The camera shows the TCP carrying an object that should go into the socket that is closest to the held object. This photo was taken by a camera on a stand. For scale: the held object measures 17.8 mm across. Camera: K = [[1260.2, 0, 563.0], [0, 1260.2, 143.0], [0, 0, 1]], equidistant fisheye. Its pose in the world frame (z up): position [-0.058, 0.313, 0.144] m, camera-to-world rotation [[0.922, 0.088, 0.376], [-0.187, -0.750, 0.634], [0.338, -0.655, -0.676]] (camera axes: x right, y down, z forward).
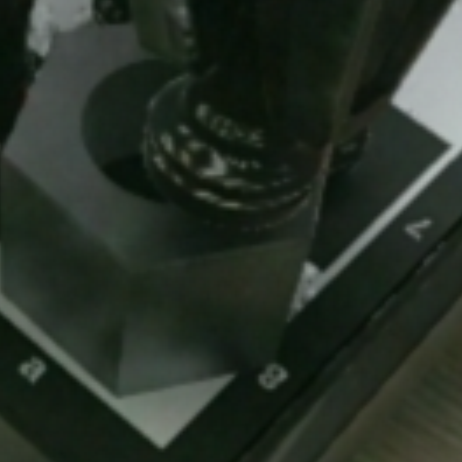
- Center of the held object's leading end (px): (226, 169)
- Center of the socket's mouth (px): (176, 128)
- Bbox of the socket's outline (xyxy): [80, 58, 272, 205]
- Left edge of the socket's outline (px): (82, 108)
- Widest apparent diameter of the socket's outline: 193 px
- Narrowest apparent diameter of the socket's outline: 145 px
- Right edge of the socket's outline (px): (272, 147)
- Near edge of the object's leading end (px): (217, 229)
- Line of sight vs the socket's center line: 42°
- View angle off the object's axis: 51°
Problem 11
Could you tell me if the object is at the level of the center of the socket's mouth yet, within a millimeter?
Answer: No
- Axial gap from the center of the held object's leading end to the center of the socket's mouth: 7 mm
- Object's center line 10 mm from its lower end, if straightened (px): (241, 100)
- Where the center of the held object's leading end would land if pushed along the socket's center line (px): (216, 213)
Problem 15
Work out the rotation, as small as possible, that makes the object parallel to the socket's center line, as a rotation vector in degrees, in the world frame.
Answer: [9, -6, 0]
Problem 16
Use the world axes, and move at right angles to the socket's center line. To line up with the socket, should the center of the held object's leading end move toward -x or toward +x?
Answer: -x
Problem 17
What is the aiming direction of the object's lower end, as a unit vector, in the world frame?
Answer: [-0.11, -0.15, -0.98]
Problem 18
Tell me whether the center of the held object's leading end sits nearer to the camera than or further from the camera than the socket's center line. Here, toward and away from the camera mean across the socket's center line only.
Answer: Nearer
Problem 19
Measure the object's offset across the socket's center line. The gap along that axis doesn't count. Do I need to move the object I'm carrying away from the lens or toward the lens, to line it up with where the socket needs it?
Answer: I need to move it away from the lens.
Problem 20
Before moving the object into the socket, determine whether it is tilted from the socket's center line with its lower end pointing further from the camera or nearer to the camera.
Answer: Nearer
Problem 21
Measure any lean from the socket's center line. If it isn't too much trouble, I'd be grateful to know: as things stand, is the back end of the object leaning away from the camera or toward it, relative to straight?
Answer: Away
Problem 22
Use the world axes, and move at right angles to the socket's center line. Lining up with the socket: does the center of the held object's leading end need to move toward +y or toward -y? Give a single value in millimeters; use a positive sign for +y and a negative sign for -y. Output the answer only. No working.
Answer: +11
